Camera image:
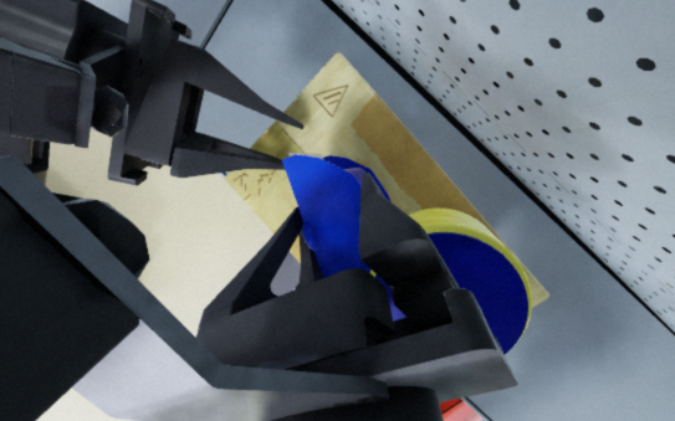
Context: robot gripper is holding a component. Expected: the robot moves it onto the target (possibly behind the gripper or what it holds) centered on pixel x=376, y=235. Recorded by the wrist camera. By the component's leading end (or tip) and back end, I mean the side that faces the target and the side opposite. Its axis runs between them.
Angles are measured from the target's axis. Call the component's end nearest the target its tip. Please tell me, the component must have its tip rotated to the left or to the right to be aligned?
To the left.
